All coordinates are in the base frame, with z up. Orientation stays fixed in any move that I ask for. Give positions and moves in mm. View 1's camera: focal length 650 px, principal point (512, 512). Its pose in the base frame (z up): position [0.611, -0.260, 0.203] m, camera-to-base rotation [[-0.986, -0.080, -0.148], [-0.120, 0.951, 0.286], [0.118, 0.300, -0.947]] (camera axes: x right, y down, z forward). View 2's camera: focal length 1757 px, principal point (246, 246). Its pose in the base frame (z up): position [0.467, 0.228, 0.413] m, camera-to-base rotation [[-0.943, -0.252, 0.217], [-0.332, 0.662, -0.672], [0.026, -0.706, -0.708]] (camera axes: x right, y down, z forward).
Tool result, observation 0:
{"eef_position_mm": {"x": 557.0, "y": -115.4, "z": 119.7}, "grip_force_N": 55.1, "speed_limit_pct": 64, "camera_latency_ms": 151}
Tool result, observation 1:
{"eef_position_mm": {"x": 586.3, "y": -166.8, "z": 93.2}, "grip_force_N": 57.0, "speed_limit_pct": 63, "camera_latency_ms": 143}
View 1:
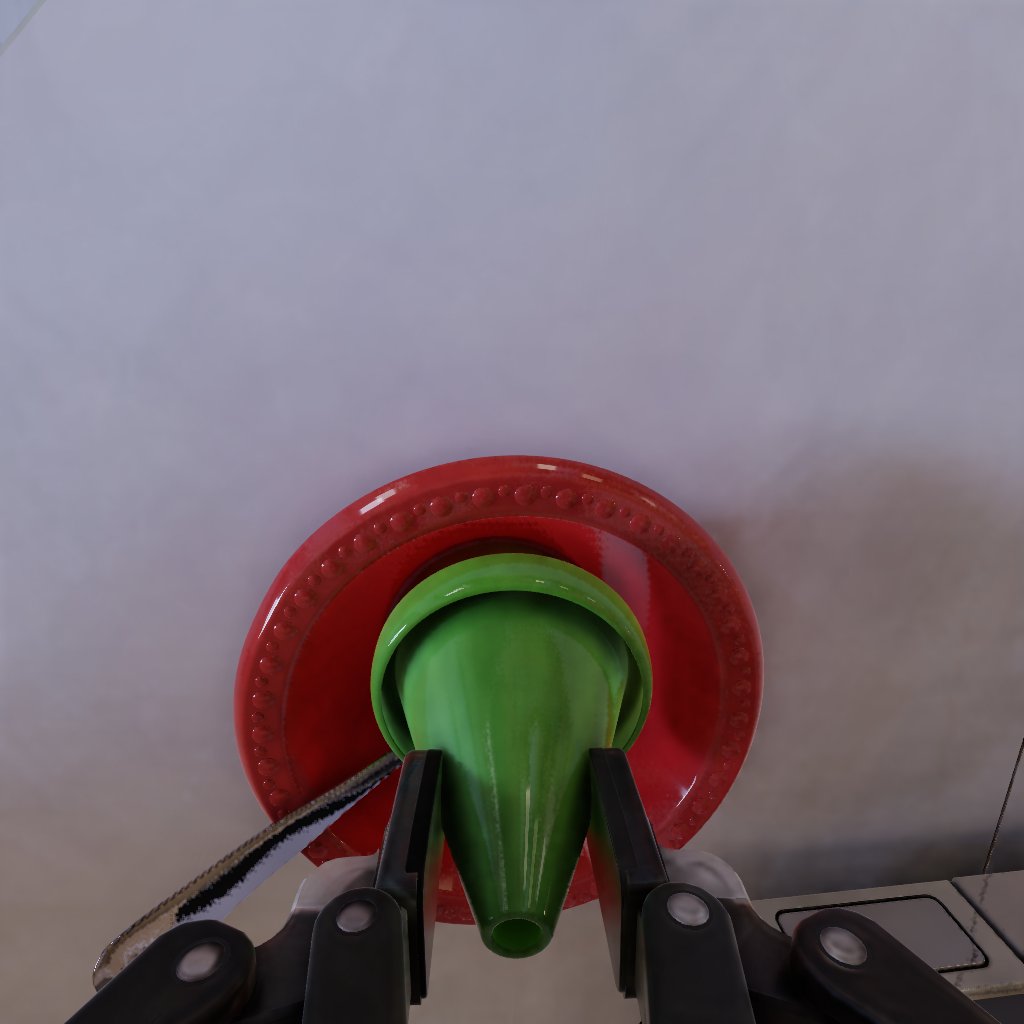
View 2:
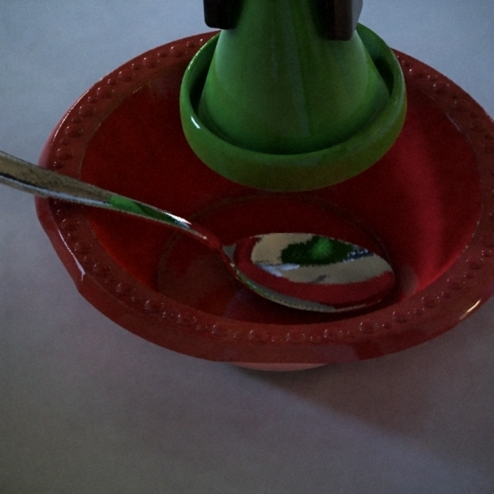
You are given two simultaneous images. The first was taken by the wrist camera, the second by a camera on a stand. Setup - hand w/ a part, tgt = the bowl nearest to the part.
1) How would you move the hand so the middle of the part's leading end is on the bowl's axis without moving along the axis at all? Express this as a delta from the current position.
{"x": -3.6, "y": 21.8, "z": 0.0}
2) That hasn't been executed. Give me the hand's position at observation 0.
{"x": 557.0, "y": -115.4, "z": 119.7}
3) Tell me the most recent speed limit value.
63%
